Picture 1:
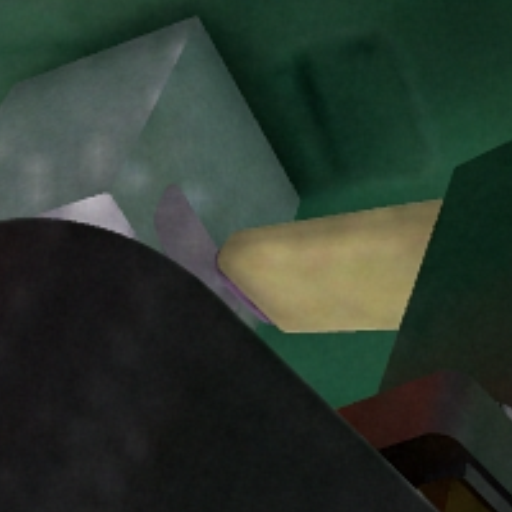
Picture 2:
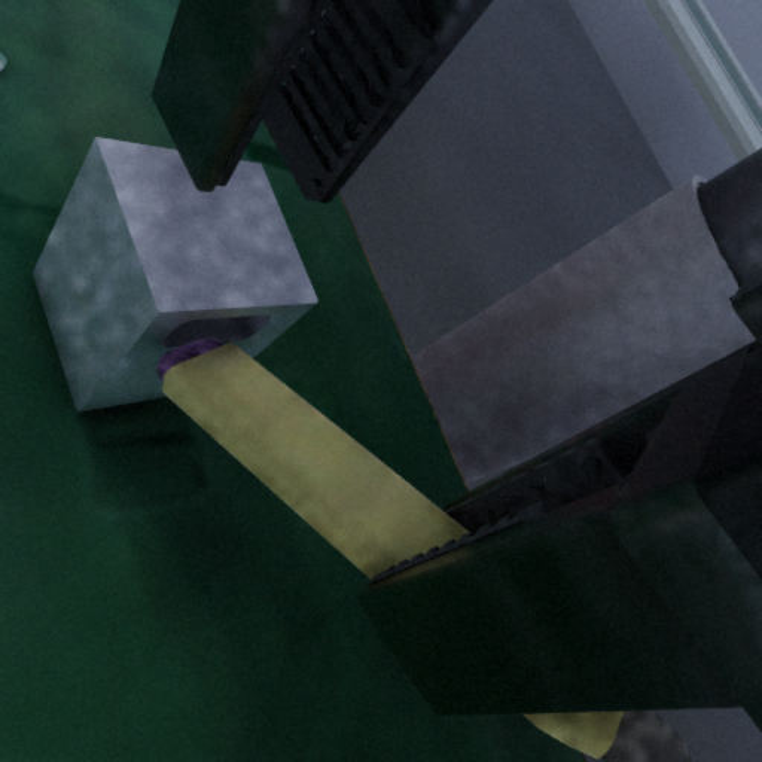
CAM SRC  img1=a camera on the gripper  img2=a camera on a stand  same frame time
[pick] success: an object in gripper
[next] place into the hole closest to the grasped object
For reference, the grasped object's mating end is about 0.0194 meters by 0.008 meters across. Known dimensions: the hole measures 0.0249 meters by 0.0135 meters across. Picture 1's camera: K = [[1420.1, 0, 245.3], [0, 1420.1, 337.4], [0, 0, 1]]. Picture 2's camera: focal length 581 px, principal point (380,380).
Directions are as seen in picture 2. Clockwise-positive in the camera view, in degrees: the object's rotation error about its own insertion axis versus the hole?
-5°
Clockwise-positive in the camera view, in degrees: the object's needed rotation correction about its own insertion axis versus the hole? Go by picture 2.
5°
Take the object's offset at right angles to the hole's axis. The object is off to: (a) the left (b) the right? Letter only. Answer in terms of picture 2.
a
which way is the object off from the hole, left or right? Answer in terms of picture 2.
left
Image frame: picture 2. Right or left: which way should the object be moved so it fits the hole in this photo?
right
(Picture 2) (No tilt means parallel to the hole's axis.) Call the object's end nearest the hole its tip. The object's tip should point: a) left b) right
b
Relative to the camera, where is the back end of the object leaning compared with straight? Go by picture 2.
Toward the camera
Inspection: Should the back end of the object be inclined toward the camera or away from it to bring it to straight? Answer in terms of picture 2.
The back end should be inclined 19° away from the camera.
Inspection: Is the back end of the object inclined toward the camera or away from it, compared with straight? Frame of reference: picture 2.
The back end is inclined 19° toward the camera.
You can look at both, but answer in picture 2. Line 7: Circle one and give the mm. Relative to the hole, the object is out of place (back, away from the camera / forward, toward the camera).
Forward, toward the camera, 2 mm
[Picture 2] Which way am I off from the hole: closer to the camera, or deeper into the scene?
Closer to the camera.
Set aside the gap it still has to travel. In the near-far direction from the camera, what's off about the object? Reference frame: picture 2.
It's too near the camera.
